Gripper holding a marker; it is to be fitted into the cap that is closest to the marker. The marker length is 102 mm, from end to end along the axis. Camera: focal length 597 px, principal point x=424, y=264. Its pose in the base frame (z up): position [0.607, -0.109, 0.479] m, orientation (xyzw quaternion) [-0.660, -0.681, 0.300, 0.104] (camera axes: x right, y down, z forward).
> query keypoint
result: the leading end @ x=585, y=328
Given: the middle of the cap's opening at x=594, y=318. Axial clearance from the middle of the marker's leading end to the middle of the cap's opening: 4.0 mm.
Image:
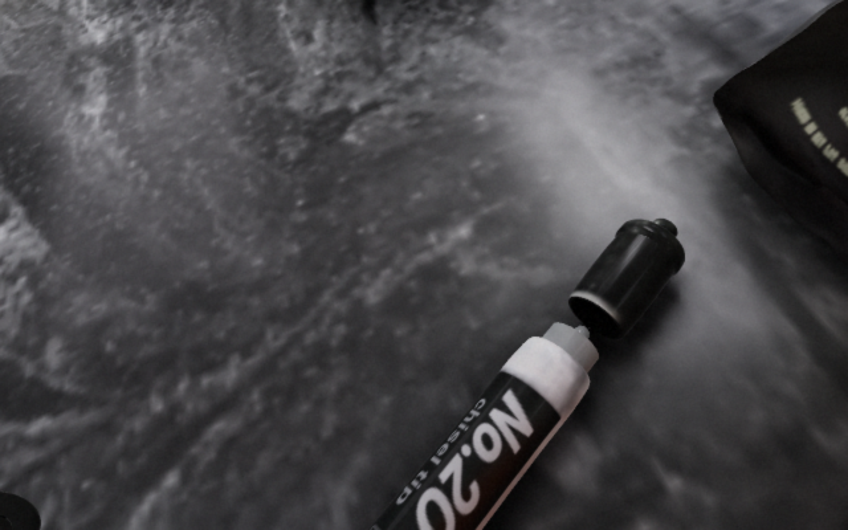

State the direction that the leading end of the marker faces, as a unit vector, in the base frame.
[-0.81, 0.59, -0.02]

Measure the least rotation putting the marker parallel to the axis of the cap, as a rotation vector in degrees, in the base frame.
[1, 1, 0]

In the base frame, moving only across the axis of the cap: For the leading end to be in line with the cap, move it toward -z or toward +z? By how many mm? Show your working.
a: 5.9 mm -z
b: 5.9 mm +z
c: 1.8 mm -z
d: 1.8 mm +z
Move to the right ≈ 0.2 mm, along [0.56, 0.77, -0.30]
Move away from the viewer ≈ 1.8 mm, along [-0.18, -0.25, -0.95]
z: 0.2 × -0.3 + 1.8 × -0.95 = -1.8 mm
=> c

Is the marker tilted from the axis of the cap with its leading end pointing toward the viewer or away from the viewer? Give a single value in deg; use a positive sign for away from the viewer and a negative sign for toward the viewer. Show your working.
If it were straight, the marker would be seen about 69° from end-on
It's seen about 67° from end-on
Its back end leans 69 - 67 = 2° toward the viewer, so its leading end points away from the viewer
=> 2

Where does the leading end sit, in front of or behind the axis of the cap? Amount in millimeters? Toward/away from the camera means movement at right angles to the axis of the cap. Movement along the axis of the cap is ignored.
1.8 mm in front

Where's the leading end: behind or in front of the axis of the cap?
In front

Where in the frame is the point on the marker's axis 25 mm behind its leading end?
x=519, y=411

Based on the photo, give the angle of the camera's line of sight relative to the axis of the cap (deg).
67

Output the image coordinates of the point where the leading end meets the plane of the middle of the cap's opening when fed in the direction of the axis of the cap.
x=595, y=315

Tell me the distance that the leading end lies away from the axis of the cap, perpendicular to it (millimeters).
1.8
